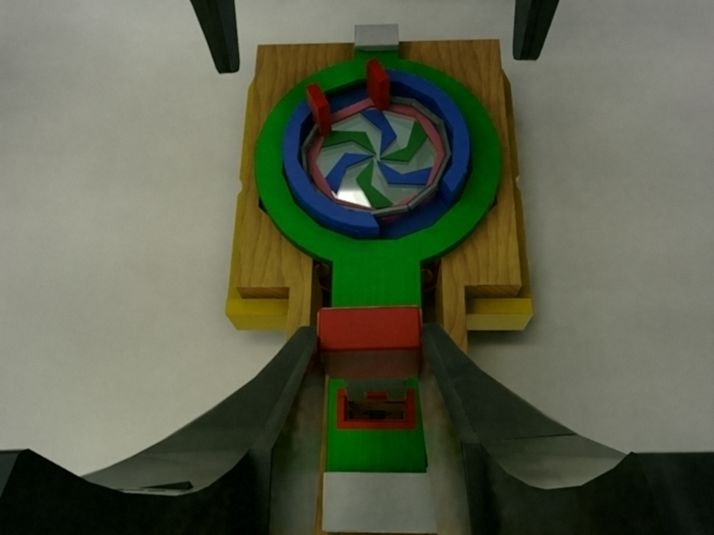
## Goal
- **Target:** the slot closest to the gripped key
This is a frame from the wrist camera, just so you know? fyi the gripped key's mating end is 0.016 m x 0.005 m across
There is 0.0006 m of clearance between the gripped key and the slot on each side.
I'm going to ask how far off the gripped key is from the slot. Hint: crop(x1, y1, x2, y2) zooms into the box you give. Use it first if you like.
crop(300, 310, 430, 440)
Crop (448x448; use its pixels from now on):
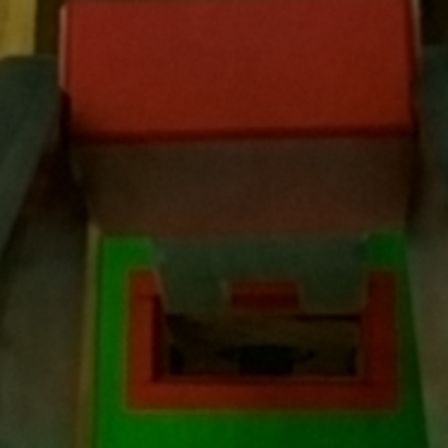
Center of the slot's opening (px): (261, 339)
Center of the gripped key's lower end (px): (266, 293)
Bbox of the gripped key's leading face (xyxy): [178, 270, 355, 315]
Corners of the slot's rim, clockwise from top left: (158, 300), (365, 300), (366, 378), (156, 378)
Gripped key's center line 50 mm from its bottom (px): (240, 71)
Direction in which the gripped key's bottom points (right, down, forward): [0.06, 0.45, 0.89]

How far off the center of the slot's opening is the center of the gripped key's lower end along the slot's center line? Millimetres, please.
Can't tell exactly from nearly end-on: about 0 to 18 mm. A look from the side would help.
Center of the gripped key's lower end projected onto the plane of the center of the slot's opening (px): (268, 310)

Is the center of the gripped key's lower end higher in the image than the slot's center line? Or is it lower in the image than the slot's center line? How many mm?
Higher, 2 mm

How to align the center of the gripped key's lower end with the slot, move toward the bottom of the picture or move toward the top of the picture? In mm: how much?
Down, 2 mm

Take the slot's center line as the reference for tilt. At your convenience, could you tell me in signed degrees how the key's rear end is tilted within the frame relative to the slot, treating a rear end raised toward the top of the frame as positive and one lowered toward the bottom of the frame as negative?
+4°

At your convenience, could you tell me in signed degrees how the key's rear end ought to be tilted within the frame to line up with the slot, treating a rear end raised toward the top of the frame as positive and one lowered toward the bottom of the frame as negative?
-4°

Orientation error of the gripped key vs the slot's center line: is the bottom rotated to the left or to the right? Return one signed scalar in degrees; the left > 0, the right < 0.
-1

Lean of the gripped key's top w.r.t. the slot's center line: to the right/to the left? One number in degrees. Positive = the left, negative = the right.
1
